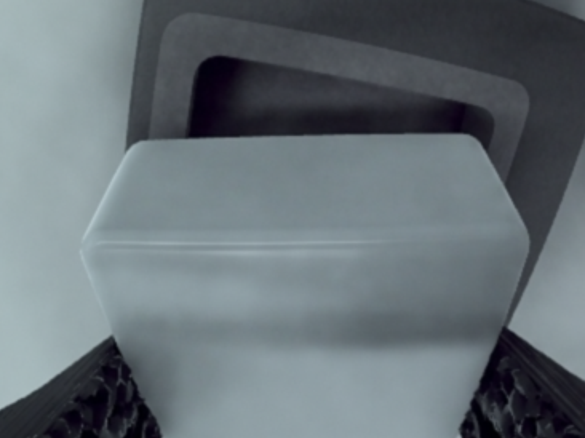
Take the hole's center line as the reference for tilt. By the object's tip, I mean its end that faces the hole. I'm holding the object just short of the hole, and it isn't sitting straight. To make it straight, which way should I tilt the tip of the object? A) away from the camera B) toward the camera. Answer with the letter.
A
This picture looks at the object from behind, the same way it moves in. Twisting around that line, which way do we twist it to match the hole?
Clockwise.
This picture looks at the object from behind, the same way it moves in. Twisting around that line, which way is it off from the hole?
Counterclockwise.
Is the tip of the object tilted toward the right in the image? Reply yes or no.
yes
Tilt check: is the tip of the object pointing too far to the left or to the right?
right
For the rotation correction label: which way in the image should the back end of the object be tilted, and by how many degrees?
Right, 9°
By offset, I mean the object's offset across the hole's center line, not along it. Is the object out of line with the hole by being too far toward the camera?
No
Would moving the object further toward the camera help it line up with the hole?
Yes
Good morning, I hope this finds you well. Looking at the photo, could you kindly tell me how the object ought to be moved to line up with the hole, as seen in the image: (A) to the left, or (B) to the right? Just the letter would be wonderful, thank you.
B
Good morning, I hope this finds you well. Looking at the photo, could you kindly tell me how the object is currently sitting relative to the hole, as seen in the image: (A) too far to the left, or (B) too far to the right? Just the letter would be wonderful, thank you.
A
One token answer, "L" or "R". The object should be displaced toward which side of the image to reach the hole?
R
